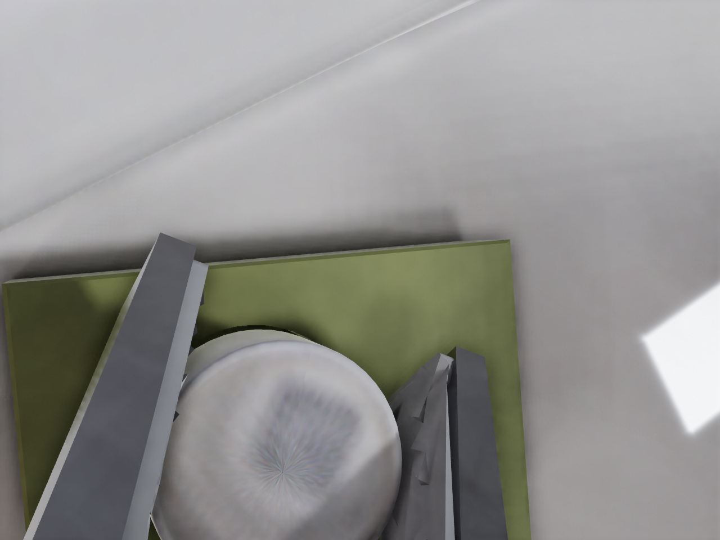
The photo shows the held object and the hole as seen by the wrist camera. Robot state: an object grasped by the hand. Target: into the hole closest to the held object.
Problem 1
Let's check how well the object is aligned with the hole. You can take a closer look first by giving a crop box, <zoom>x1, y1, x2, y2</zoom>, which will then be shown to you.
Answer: <zoom>80, 120, 500, 540</zoom>
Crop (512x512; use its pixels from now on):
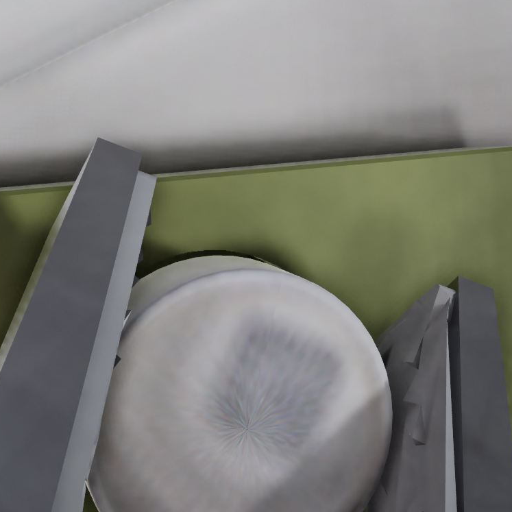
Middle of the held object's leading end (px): (214, 398)
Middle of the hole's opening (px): (210, 392)
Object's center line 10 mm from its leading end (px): (236, 419)
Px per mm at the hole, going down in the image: 8.6
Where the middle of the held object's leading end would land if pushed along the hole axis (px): (197, 380)

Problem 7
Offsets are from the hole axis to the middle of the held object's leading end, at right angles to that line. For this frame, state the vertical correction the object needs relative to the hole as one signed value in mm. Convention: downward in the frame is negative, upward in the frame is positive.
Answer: -2 mm

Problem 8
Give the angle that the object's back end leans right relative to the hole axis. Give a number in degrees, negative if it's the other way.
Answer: 1

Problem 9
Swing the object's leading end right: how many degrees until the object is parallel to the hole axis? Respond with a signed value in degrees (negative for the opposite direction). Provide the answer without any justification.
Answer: 1

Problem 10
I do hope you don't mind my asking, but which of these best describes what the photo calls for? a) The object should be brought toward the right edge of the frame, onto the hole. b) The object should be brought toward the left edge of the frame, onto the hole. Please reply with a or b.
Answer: a

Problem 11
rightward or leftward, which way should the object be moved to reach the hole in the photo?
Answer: rightward
